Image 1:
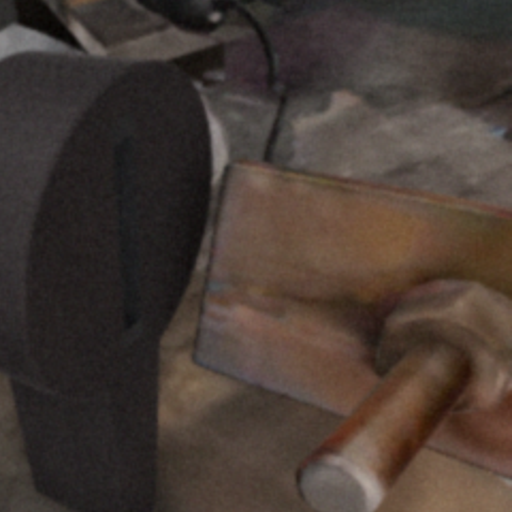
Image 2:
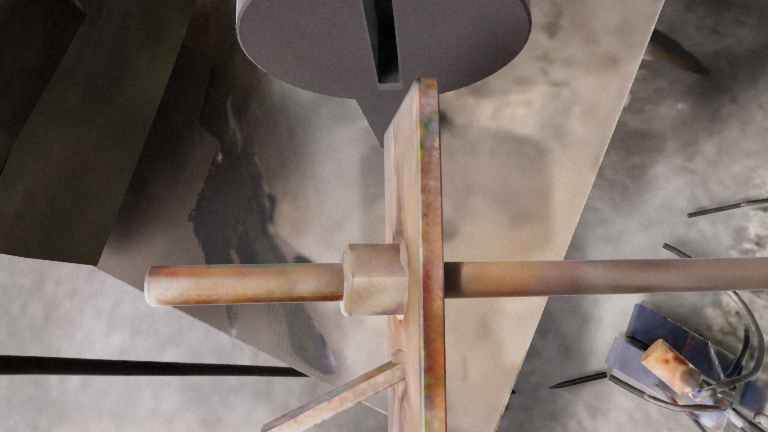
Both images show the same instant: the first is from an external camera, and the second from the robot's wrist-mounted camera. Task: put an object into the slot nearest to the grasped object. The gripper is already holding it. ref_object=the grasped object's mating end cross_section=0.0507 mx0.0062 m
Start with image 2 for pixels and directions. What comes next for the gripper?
Roll the object 13 degrees anticlockwise, as seen from its rear end. Move the object 6 mm to the left and 6 mm toward the viewer. Then push it straight in.
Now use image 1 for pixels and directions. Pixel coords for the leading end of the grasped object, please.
[211, 264]
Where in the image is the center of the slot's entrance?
[128, 238]
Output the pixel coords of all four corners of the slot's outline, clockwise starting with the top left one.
[114, 146], [132, 132], [141, 318], [125, 333]
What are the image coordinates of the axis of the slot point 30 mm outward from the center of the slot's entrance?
[256, 269]
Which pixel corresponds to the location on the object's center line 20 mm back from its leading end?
[302, 289]
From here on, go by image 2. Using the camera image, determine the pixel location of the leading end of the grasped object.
[407, 109]
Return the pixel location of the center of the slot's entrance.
[384, 46]
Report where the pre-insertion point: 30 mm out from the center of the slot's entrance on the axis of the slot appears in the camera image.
[385, 145]
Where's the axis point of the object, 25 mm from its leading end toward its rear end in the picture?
[409, 192]
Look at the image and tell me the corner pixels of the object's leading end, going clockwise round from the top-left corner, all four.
[415, 73], [439, 74], [400, 134], [383, 134]
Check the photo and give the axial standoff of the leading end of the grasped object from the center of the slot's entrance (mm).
17 mm
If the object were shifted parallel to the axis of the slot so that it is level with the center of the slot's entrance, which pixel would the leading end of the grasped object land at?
[405, 54]
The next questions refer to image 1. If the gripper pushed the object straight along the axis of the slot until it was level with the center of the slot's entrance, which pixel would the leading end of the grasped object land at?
[143, 247]
